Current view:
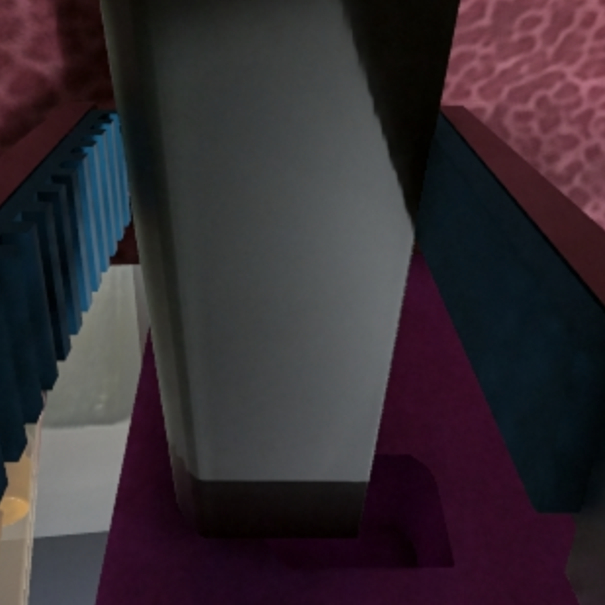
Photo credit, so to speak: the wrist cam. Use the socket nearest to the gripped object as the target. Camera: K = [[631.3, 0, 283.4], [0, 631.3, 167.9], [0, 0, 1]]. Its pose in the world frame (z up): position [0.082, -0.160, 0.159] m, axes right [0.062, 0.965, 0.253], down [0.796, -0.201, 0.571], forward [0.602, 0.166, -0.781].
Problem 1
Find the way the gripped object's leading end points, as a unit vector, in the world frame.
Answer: [1.00, -0.09, 0.00]

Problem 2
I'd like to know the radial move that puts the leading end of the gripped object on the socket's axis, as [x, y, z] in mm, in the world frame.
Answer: [1.4, 17.1, 9.2]

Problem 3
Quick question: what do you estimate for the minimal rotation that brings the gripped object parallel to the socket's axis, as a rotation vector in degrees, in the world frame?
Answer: [0, 0, 0]

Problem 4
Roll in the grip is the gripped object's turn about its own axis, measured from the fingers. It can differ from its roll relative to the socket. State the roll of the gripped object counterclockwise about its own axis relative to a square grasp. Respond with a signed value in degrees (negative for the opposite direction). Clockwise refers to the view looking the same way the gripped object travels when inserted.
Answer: 0

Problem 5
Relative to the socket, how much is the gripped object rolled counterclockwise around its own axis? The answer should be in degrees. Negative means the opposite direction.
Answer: -1

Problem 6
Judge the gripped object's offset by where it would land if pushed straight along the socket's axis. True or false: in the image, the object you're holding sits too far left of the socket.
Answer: True

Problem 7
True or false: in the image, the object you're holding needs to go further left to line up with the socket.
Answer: False

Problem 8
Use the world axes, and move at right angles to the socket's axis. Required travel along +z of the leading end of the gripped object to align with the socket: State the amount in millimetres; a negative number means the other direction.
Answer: 9.2

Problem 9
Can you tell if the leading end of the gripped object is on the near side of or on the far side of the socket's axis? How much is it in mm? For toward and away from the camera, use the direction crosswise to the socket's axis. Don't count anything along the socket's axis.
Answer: 2.5 mm to the far side

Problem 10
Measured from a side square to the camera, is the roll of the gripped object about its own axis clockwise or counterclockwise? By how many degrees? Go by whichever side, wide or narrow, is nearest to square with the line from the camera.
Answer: 0°

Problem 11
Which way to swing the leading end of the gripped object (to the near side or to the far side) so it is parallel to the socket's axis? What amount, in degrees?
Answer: 0°

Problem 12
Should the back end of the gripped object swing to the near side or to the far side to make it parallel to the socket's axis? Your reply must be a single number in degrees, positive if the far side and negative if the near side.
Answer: 0
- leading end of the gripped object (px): (266, 486)
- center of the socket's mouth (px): (350, 507)

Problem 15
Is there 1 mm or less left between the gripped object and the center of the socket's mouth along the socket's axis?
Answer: yes
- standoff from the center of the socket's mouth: 0.2 mm
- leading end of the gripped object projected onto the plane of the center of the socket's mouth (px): (266, 486)
